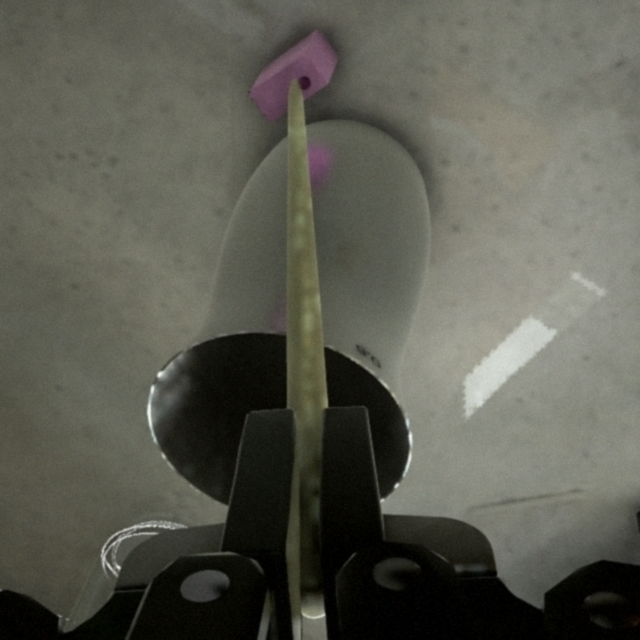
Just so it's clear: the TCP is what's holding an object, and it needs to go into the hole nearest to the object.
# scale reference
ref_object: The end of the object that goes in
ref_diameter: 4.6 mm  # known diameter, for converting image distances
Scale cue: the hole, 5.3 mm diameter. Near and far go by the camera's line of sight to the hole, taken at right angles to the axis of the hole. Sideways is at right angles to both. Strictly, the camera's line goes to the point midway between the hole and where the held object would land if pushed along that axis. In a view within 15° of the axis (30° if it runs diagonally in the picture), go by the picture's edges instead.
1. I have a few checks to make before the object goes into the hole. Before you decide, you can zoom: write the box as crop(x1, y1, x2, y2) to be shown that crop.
crop(260, 40, 360, 140)
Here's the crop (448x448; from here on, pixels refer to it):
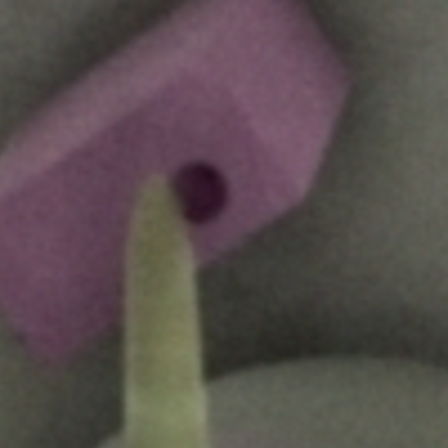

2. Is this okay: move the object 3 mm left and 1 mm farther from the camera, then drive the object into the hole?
No. That move goes the wrong way. Tilt the object's tail end 9° left and 6° farther from the camera, pivoting on its leading end. Shift the object 3 mm right and 1 mm farther from the camera. Then slide it straight in.

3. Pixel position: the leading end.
(156, 188)

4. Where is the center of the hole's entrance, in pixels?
(197, 193)

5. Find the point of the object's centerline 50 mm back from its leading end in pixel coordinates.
(165, 401)

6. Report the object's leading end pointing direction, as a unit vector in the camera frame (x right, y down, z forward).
[-0.04, -0.57, 0.82]

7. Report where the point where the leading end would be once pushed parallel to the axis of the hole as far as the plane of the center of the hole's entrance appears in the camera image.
(169, 165)

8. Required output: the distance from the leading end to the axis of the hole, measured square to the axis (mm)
3 mm
